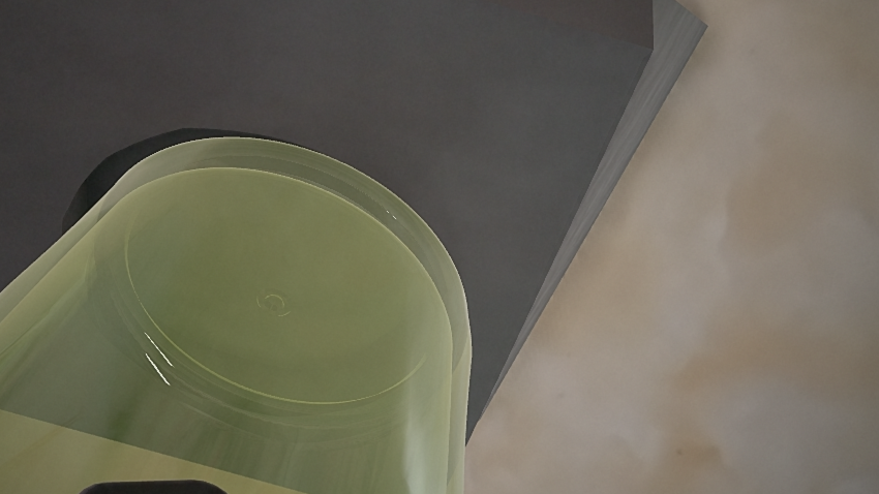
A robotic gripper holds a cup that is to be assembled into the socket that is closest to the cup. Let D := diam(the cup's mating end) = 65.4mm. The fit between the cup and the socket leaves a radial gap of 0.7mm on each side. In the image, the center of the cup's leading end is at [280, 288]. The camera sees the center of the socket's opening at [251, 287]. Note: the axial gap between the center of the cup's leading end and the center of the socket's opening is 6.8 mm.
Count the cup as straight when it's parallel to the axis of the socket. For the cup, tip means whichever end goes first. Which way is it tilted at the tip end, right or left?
right
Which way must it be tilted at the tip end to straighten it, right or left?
left
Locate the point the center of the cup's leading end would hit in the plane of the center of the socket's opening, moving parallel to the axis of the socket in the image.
[289, 260]
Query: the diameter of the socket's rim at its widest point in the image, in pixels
397 px
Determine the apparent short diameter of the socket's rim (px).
269 px
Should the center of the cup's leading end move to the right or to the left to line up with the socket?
Left
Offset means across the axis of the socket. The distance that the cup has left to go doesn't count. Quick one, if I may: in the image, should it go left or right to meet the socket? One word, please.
left
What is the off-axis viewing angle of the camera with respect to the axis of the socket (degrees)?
47°
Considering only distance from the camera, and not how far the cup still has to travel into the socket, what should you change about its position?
Move it farther from the camera
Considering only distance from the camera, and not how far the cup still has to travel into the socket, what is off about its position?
It is too close to the camera
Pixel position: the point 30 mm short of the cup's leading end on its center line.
[219, 429]
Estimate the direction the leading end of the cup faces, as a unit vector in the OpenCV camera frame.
[0.24, -0.64, 0.73]
